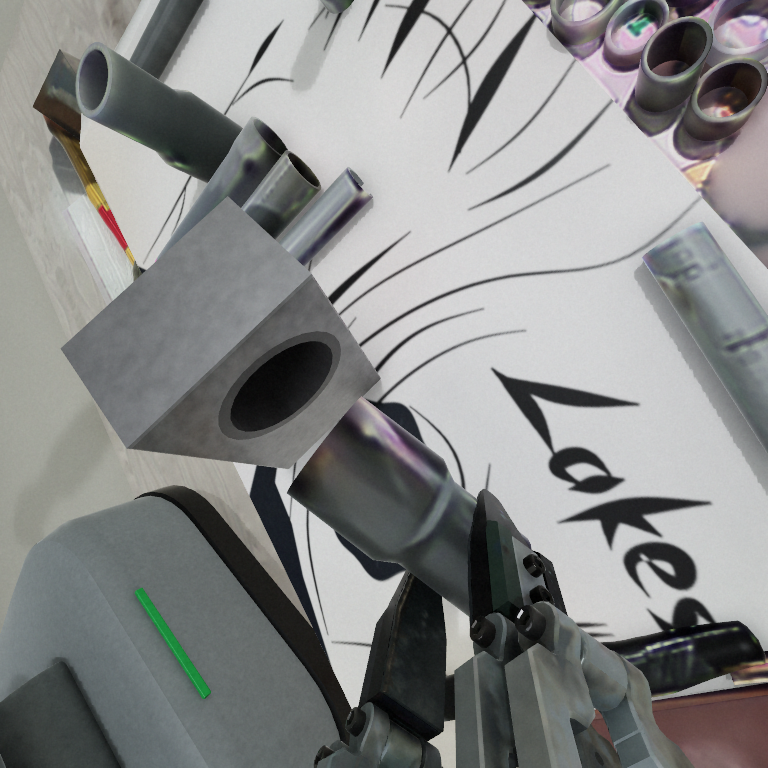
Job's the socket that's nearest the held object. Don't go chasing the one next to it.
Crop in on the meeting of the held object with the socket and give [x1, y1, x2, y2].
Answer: [150, 250, 620, 720]
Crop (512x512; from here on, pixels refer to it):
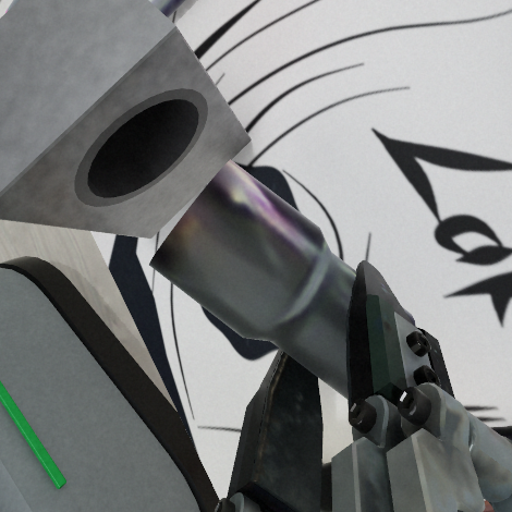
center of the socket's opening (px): (147, 150)
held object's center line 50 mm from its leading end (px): (311, 302)
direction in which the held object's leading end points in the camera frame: [-0.80, -0.60, 0.03]
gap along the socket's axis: 27.8 mm
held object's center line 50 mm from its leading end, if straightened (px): (298, 330)
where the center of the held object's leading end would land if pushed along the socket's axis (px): (142, 155)

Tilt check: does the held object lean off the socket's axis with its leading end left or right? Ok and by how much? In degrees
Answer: left, 10 deg

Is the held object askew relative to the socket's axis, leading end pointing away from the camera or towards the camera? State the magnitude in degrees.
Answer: towards, 15 deg
